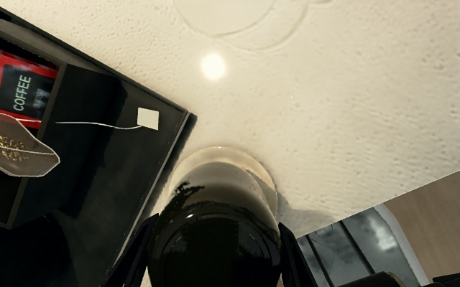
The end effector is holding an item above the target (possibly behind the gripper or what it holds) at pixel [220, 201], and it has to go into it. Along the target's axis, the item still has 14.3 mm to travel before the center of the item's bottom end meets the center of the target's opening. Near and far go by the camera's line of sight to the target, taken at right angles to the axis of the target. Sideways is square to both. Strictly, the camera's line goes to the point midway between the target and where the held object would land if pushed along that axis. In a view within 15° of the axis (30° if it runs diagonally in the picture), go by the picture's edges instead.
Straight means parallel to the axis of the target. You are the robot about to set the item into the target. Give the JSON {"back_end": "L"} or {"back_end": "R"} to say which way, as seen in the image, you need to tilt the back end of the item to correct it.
{"back_end": "L"}

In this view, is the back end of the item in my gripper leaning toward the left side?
No

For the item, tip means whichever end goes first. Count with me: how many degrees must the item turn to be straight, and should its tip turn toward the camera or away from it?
9 degrees, toward the camera.

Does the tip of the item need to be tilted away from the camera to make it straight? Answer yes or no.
no
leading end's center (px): (217, 206)
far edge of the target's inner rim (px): (201, 244)
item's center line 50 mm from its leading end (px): (216, 231)
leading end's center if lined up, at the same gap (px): (217, 207)
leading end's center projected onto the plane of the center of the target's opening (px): (220, 200)
